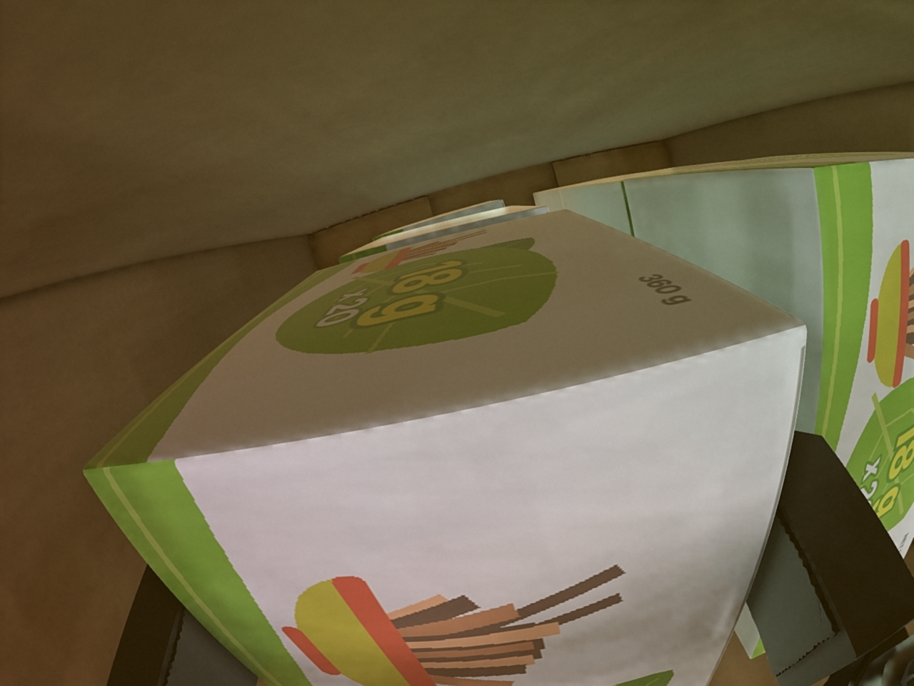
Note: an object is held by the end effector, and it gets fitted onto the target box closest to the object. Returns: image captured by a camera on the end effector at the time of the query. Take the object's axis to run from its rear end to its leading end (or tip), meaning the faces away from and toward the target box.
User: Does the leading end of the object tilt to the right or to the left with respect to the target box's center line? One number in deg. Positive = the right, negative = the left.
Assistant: 2.0
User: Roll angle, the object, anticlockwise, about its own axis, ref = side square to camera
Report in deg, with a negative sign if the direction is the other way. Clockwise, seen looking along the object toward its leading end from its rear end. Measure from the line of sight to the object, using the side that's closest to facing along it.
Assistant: 7.8
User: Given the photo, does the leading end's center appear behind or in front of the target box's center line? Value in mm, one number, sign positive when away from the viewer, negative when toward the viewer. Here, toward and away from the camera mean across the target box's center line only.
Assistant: 0.6
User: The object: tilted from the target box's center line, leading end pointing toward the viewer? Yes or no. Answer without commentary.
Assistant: yes
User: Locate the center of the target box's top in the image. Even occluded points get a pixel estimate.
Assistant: (487, 419)
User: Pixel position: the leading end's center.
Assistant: (492, 448)
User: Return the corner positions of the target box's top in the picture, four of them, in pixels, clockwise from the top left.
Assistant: (336, 257), (548, 204), (597, 531), (441, 564)
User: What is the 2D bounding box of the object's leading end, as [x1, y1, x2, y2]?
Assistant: [315, 208, 607, 586]
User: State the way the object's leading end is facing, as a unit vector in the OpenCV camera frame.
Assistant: [0.02, -0.38, 0.93]
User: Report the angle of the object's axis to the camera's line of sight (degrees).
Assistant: 36.0°
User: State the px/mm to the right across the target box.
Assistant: 2.7
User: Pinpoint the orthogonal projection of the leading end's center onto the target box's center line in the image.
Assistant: (491, 446)
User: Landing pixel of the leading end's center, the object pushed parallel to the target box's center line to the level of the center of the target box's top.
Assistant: (488, 420)
